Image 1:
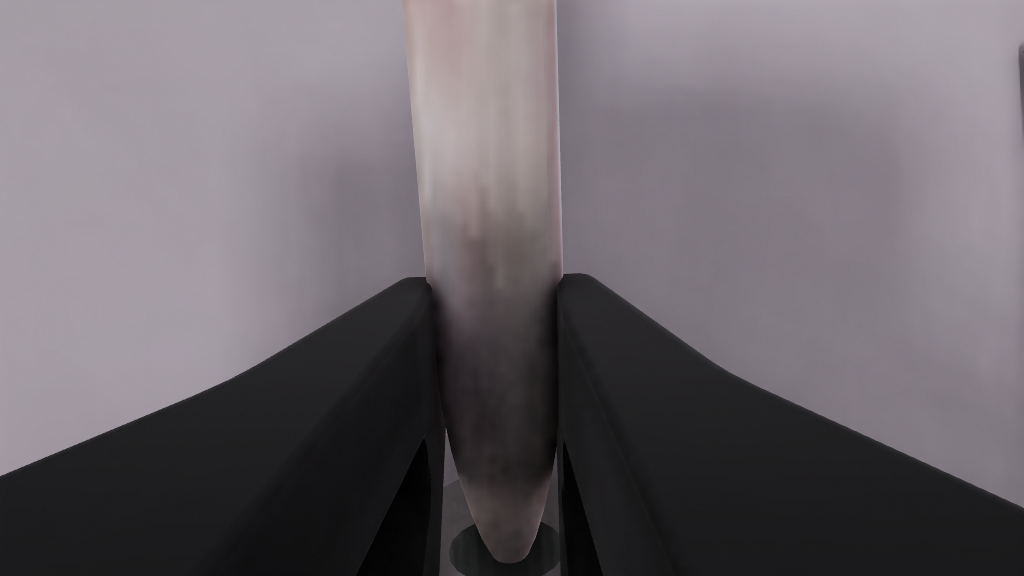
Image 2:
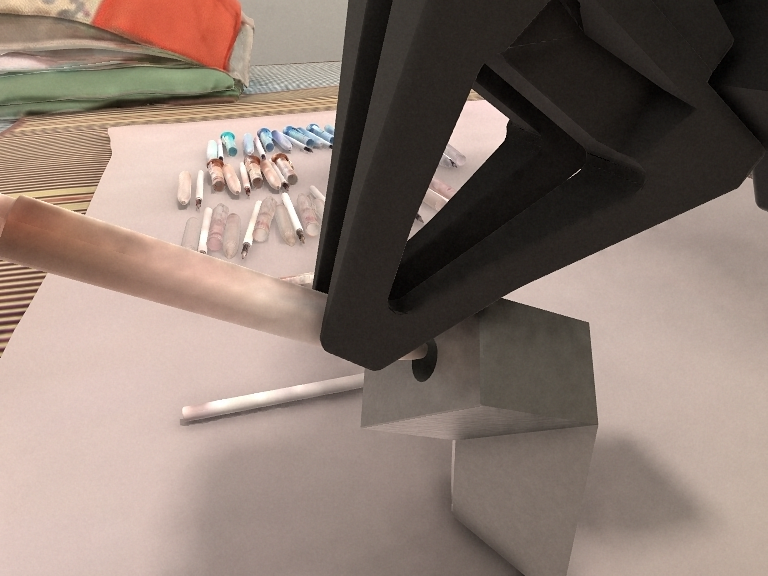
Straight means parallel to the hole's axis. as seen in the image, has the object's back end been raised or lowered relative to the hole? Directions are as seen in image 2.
it's been raised.

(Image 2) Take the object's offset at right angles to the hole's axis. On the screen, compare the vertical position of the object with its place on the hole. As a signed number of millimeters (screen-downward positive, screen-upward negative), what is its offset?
-1.7 mm

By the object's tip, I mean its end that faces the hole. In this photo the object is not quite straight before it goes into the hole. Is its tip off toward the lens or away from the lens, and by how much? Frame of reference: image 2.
Away from the lens, 2°

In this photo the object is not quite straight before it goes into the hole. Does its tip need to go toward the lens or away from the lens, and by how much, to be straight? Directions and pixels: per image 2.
Toward the lens, 2°

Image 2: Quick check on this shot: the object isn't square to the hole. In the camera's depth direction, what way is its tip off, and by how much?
Away from the camera, 2°
